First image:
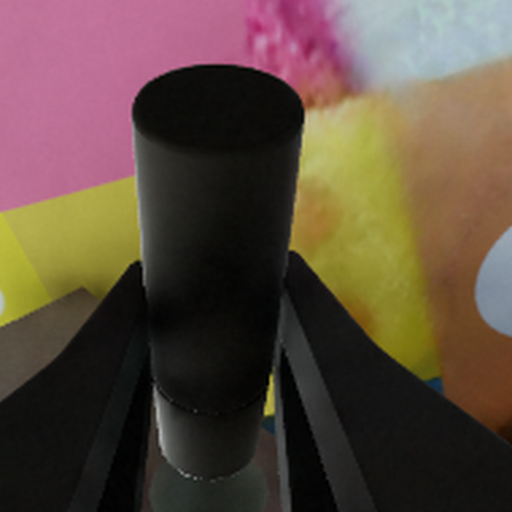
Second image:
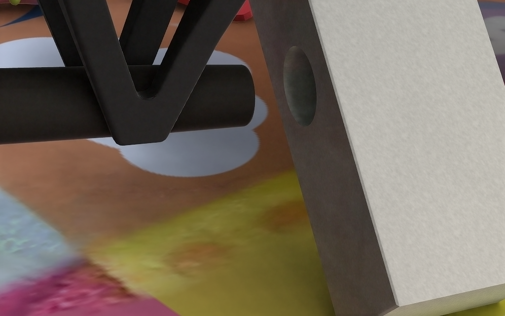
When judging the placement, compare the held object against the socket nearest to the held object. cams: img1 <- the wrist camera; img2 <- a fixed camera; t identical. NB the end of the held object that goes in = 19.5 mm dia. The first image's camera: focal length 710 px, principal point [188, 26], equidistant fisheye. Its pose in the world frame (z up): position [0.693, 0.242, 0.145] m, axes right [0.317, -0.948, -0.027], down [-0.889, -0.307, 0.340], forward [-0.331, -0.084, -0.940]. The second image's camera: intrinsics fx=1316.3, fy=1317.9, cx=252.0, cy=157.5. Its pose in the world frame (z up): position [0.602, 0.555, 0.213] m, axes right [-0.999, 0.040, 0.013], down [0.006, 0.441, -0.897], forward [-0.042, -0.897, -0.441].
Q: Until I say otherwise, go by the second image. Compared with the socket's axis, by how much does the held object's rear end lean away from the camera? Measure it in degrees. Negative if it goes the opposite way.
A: -1
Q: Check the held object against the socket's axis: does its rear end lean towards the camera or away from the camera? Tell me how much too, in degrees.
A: 1° towards
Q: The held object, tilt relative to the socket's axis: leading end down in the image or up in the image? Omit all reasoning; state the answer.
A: down
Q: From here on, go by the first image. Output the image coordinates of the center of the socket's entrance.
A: [208, 490]
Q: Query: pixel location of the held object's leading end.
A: [209, 441]
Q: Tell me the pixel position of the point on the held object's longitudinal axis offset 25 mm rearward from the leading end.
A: [211, 363]
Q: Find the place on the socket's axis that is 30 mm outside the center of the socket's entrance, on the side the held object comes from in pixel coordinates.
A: [207, 400]
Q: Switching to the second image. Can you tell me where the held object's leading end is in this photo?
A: [244, 95]
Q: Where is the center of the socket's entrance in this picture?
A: [299, 86]
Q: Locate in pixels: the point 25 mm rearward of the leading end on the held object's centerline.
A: [162, 99]
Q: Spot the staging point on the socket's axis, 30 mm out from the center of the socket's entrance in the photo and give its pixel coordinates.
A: [203, 100]
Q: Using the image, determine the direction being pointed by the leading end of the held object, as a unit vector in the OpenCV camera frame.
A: [0.93, -0.06, 0.37]
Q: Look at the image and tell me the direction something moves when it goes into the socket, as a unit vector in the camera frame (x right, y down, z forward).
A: [0.93, -0.16, 0.35]
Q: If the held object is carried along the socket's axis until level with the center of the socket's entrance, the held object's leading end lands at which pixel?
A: [299, 87]
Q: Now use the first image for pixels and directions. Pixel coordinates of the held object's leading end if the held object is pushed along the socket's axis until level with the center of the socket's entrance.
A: [209, 489]
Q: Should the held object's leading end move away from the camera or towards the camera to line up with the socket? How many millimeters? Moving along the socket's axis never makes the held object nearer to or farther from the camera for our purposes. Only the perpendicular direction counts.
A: 0.3 mm towards
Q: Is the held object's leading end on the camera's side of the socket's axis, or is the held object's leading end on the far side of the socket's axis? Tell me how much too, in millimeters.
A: 0.3 mm to the far side
